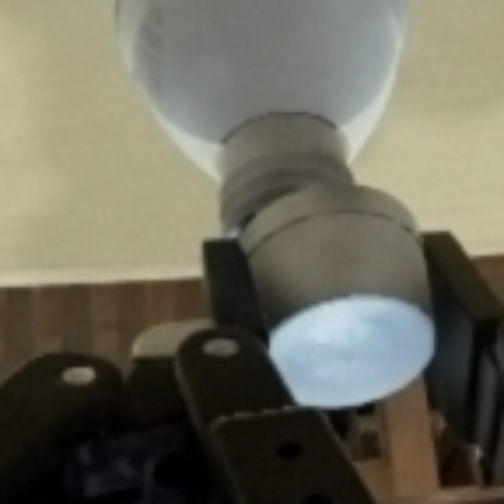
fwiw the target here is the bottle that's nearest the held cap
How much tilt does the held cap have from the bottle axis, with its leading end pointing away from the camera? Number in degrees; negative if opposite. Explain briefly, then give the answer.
If it were straight, the held cap would be seen about 55° from end-on
It's seen about 47° from end-on
Its tail end leans 55 - 47 = 8° nearer to the camera, so its leading end points further from the camera
Answer: 8
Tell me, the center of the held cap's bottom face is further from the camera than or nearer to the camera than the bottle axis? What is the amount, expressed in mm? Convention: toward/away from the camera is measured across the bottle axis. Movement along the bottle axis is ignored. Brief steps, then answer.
Leading end at [327, 252], bottle at [293, 242]
Gap along the axis ≈ 8.0 mm
Pushed straight on, it lands at [322, 217]
Its miss has a component of 21.2 px nearer to the camera
Scale that way ≈ 3.27 px/mm
Offset = 21.2 / 3.27 = 6.5 mm
Answer: nearer, 6.5 mm
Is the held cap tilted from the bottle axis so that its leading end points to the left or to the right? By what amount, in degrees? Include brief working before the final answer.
Leading end at [327, 252]
20 mm back along its center line: [345, 341]
If it were straight, that would be at [342, 351]
The difference has a component of 3.4 px to the right
At about 6.19 px/mm, that's 3.4 / 6.19 = 0.5 mm
Its tail end leans asin(0.5 / 20) = 1° that way, so its leading end points to the left
Answer: left, 1°
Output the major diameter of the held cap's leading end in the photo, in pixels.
187 px
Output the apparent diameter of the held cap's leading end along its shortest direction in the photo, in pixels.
128 px
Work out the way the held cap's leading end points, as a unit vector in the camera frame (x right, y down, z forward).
[-0.02, -0.60, 0.80]
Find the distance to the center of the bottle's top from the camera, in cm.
17.8 cm
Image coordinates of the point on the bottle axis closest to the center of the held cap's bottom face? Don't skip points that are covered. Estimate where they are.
[298, 278]
